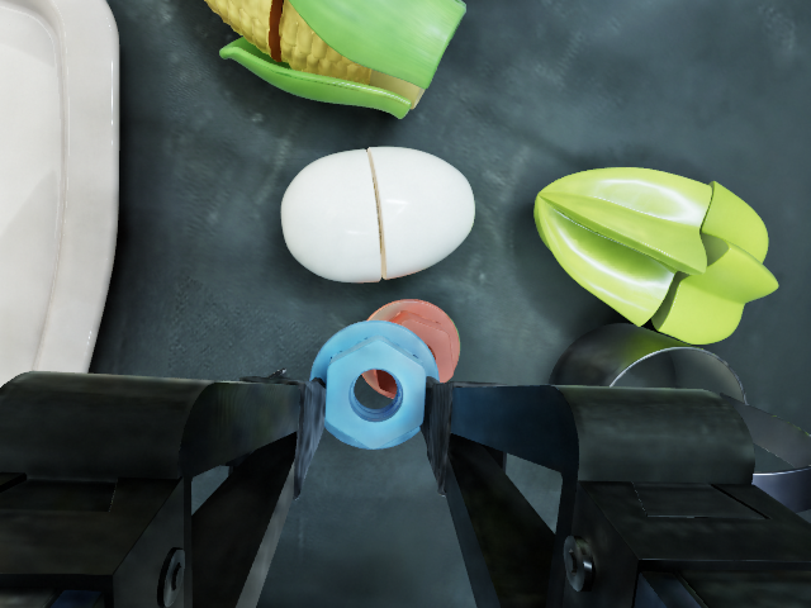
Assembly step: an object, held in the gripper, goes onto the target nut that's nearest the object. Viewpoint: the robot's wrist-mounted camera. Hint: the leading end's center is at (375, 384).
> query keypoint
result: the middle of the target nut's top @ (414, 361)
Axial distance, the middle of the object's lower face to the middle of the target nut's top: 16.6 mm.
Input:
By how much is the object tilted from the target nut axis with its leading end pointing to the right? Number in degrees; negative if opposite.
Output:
0
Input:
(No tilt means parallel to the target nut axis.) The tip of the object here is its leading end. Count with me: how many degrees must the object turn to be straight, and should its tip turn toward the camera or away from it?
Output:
9 degrees, toward the camera.
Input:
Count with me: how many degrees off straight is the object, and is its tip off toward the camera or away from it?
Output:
9 degrees, away from the camera.
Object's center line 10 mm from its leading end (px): (375, 392)
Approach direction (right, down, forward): [-0.14, -0.19, 0.97]
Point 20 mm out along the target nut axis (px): (427, 384)
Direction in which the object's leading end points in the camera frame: [-0.08, -0.04, 1.00]
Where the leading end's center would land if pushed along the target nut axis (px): (370, 364)
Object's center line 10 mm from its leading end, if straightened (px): (378, 398)
